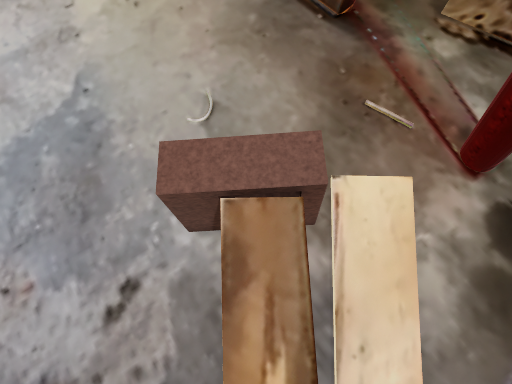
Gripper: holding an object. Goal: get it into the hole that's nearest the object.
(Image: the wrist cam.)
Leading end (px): (261, 198)
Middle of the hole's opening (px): (260, 196)
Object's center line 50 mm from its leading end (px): (266, 293)
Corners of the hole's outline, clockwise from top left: (217, 196), (301, 191), (300, 197), (220, 202)
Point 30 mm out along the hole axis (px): (262, 250)
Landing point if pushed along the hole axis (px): (261, 195)
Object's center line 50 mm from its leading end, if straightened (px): (266, 293)
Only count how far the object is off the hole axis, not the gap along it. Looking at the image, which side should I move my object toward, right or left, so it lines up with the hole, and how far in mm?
Left, 0.8 mm
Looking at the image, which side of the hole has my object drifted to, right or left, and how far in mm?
Right, 0.8 mm
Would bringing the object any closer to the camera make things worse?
Yes
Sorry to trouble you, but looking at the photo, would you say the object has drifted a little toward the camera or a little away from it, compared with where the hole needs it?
toward
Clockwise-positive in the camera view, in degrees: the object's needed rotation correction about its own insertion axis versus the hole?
-3°
